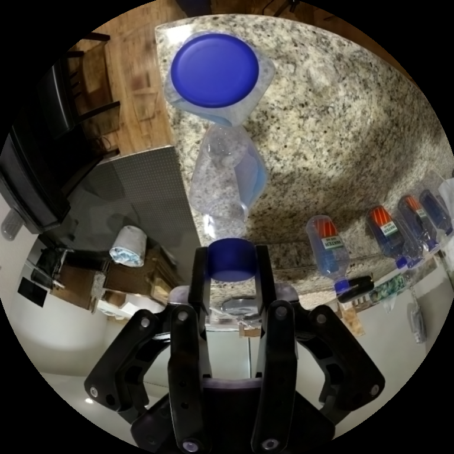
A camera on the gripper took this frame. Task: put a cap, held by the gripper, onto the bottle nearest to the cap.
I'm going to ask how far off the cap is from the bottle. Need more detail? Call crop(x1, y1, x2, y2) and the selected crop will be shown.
crop(180, 190, 280, 290)
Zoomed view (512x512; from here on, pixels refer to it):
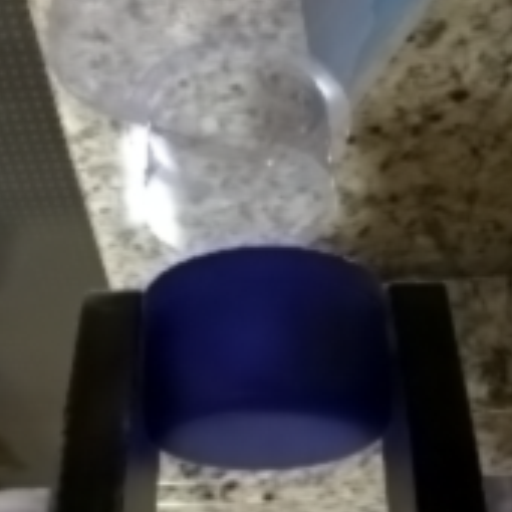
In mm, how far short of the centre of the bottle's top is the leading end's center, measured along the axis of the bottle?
12.7 mm
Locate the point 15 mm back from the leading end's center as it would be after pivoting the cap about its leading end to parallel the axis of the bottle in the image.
(268, 412)
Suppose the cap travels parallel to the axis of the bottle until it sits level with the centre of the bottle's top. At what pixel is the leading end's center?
(260, 225)
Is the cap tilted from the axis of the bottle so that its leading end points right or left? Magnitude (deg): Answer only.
right, 1 degree
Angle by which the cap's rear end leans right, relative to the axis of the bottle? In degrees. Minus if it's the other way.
-1
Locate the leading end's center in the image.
(263, 304)
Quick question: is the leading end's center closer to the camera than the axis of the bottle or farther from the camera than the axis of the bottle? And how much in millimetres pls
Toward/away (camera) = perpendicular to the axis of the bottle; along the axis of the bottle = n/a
farther, 4.4 mm
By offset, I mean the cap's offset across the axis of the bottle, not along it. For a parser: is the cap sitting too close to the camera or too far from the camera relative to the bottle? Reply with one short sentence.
It is too far from the camera.
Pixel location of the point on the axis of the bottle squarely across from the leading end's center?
(241, 286)
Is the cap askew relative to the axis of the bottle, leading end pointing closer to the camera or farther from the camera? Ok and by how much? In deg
closer, 7 degrees
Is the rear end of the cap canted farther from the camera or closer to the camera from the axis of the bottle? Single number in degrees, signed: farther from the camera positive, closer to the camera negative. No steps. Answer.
7
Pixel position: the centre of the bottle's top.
(239, 205)
